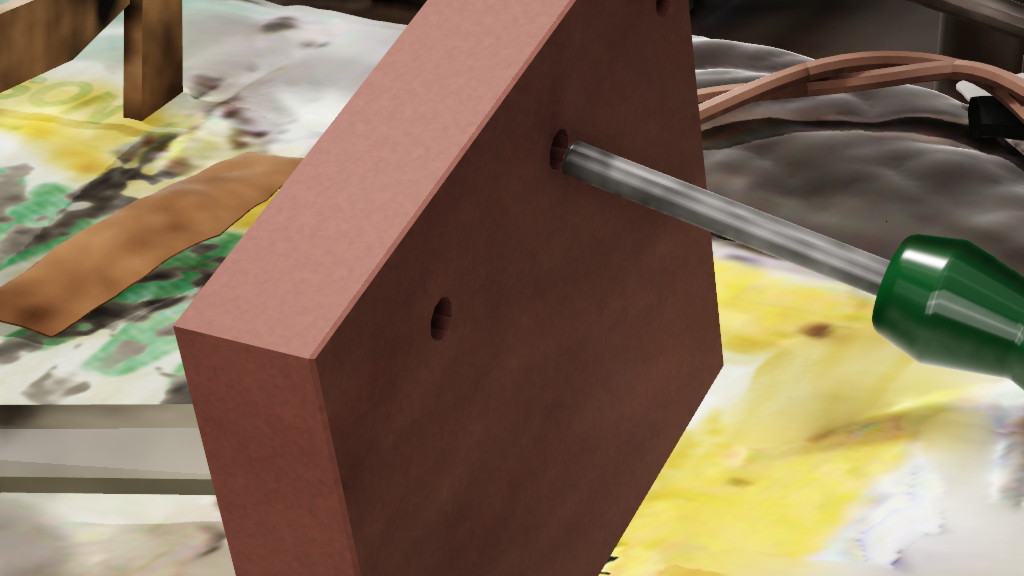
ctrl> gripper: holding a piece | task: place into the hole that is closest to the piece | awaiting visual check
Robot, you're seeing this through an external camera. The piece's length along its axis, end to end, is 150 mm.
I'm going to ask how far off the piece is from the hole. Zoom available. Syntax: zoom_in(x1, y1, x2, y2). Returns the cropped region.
zoom_in(530, 60, 790, 320)
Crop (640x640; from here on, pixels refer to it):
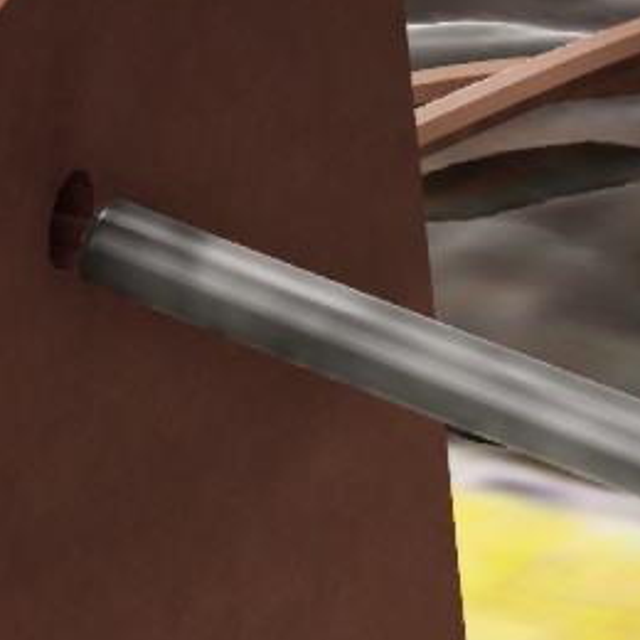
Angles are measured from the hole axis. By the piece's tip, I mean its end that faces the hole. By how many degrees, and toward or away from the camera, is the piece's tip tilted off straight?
7 degrees, toward the camera.
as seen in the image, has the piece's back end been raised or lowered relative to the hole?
it's been lowered.
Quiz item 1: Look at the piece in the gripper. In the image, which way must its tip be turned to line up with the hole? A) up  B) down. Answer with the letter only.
B
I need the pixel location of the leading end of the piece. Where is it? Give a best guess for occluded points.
x=93, y=237
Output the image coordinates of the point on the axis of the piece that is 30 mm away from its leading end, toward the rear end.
x=573, y=423
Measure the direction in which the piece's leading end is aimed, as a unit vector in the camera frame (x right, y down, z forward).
[-0.89, -0.36, 0.27]
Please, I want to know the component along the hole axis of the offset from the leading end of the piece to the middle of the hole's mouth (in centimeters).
0.13 cm
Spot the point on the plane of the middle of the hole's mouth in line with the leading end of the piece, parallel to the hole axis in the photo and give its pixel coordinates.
x=73, y=232
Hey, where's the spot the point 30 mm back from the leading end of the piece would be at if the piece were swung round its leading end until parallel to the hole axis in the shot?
x=580, y=338
